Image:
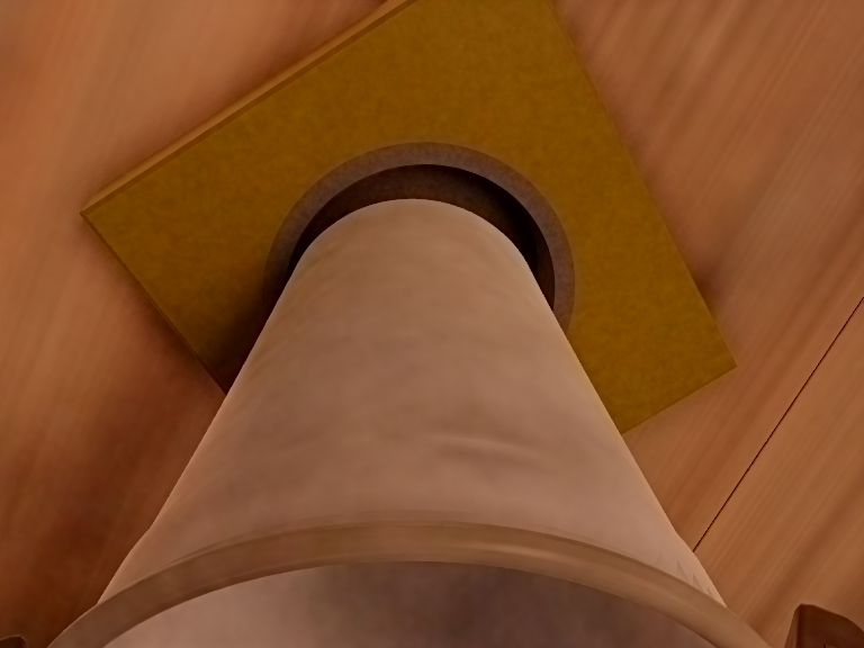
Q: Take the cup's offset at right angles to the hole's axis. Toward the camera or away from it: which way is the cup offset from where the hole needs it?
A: Toward

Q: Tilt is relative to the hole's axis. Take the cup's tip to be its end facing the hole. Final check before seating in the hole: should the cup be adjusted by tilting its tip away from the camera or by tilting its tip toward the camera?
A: It should be adjusted by tilting its tip 8° away from the camera.

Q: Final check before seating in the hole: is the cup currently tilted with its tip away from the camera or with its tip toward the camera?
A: It is tilted with its tip 8° toward the camera.

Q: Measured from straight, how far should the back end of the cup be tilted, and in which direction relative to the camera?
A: 8°, toward the camera

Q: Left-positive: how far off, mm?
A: 2.9 mm

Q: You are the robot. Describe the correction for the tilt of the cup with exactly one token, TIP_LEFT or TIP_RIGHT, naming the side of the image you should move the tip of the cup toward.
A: TIP_LEFT
